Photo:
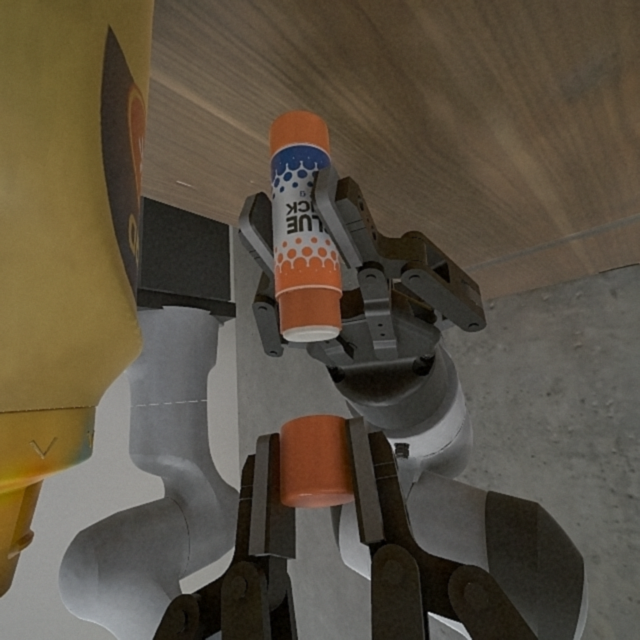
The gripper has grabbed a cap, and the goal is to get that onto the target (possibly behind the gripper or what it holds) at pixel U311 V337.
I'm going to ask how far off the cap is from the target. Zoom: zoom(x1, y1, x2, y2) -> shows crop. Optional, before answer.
zoom(200, 290, 440, 530)
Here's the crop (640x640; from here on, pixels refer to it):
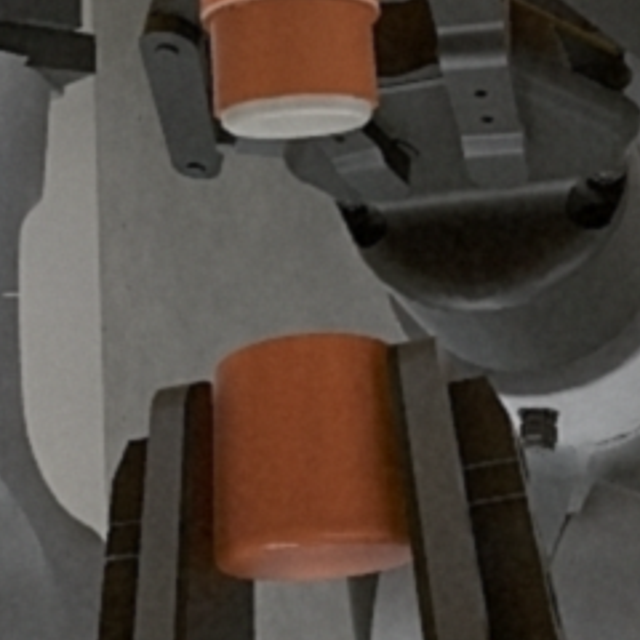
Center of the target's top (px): (298, 127)
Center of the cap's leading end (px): (309, 369)
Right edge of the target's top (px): (373, 121)
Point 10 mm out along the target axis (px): (303, 193)
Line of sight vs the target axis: 81°
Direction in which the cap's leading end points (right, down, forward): [-0.08, -0.79, 0.60]
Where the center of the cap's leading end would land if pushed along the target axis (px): (292, 127)
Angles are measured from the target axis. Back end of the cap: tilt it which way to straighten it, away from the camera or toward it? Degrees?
Away from the camera, 25°
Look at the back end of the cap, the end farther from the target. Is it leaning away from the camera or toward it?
Toward it
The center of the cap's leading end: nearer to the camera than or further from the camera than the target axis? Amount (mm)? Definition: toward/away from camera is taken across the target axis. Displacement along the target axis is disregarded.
Hard to tell from this view: somewhere between 8.0 mm nearer and 3.0 mm further. A closer look or another angle would help.
